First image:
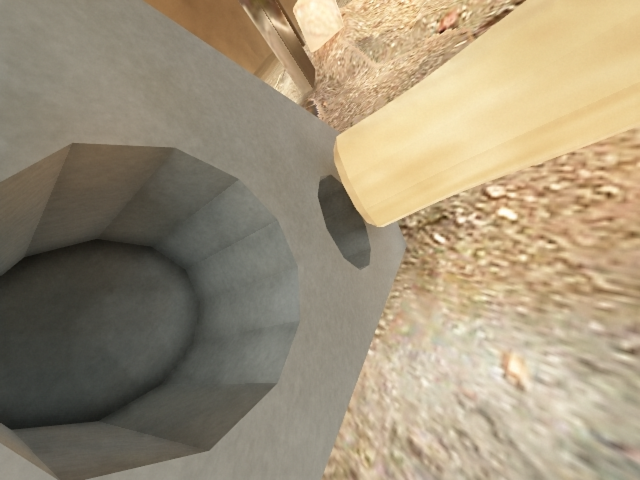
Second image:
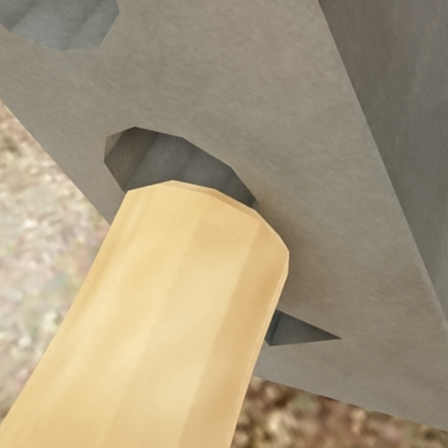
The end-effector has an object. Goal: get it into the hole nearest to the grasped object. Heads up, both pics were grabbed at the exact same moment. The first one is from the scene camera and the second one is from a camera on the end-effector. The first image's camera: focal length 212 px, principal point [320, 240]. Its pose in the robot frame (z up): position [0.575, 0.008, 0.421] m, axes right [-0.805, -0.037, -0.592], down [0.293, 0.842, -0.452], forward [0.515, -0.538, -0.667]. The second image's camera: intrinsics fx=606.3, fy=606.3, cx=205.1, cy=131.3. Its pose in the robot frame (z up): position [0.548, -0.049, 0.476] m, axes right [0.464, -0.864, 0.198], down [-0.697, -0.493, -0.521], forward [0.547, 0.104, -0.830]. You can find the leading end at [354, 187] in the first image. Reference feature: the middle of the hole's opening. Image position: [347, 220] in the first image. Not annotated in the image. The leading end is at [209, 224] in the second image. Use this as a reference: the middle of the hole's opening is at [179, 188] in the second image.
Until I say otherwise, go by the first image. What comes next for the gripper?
Swing the object's rear end 4° towards the camera, pivoting on its leading end. Shift the object 9 mm down in the image and 3 mm towards the camera. Then slide it straight in.
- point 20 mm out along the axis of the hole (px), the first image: [406, 194]
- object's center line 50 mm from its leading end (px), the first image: [542, 84]
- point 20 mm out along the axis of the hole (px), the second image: [130, 274]
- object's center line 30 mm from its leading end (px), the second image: [142, 384]
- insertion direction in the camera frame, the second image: [0.42, -0.72, 0.55]
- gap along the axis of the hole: 6 mm
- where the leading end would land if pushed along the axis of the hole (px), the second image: [223, 198]
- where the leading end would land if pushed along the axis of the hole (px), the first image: [339, 195]
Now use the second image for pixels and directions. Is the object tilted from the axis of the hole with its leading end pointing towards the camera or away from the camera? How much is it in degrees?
towards, 2°
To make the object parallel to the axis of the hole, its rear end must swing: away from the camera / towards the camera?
towards
